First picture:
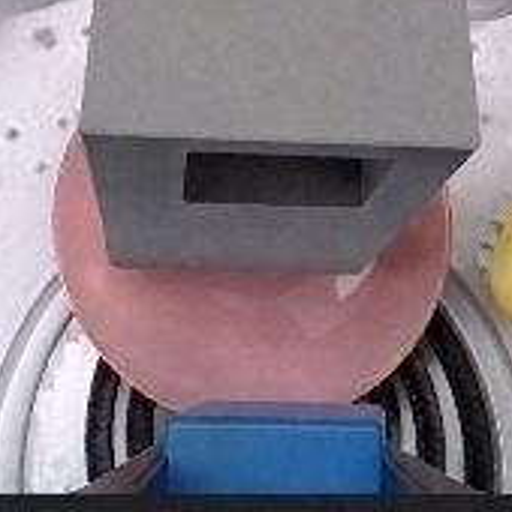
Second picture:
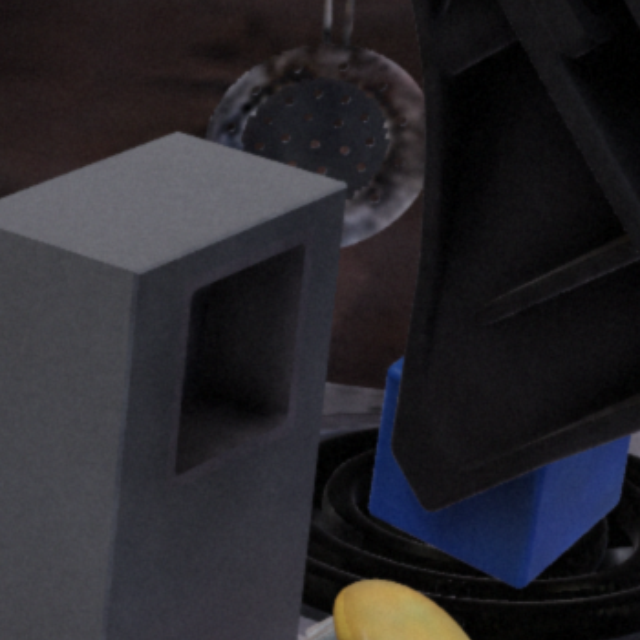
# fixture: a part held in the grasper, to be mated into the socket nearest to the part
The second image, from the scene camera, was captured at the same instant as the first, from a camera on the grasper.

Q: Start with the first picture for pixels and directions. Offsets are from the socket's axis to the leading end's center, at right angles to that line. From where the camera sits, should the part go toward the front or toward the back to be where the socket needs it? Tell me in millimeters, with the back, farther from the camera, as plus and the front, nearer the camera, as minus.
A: +3.6 mm
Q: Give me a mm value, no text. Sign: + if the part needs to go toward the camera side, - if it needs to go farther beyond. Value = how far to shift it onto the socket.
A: -3.6
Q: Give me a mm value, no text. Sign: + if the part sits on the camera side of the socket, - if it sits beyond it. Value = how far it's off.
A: 3.6
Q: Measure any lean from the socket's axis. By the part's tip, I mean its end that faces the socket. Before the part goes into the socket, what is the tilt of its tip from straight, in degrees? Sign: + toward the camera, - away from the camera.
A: +8°
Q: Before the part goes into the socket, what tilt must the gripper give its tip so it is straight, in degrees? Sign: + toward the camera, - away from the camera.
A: -8°
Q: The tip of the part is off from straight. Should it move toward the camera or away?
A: away
